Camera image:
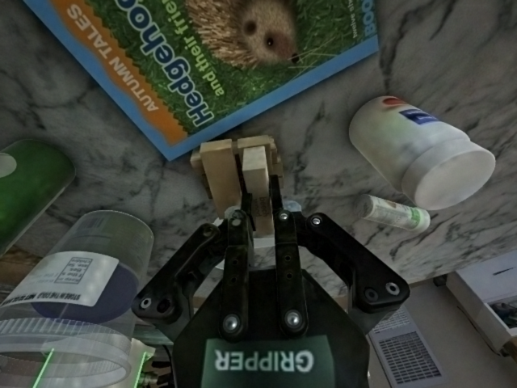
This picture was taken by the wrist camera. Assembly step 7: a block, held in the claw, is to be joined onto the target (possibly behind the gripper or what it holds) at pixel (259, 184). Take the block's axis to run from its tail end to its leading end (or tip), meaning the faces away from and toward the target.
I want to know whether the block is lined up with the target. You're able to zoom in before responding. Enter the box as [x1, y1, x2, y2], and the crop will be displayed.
[190, 120, 360, 290]
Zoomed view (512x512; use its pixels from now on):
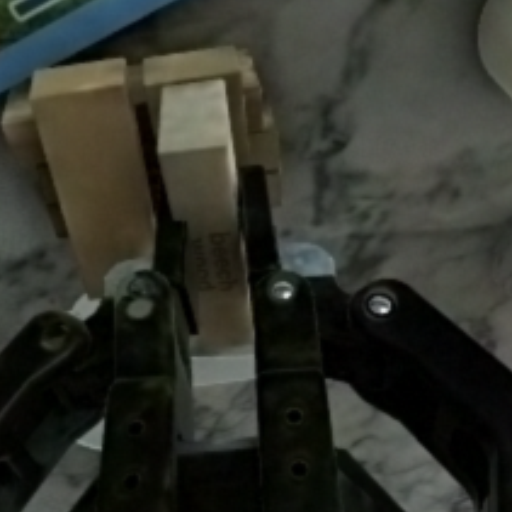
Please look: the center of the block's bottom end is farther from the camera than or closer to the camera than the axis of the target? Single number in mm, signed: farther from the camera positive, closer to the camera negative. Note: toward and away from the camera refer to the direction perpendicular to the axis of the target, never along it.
-4
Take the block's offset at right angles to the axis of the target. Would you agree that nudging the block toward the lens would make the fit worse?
Yes
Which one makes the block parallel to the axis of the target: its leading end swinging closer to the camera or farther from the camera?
Farther
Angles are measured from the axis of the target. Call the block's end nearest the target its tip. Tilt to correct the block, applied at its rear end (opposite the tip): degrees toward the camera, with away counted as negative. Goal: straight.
4°
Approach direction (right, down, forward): [-0.10, -0.64, 0.77]
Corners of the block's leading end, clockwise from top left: (160, 84), (224, 77), (250, 279), (203, 283)
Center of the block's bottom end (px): (212, 195)
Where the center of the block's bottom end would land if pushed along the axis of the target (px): (209, 181)
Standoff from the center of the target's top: 7 mm
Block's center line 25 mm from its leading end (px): (212, 263)
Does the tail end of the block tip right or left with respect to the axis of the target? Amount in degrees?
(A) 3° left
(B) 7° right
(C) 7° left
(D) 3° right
C
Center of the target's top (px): (210, 193)
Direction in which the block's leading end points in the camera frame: [0.00, -0.71, 0.71]
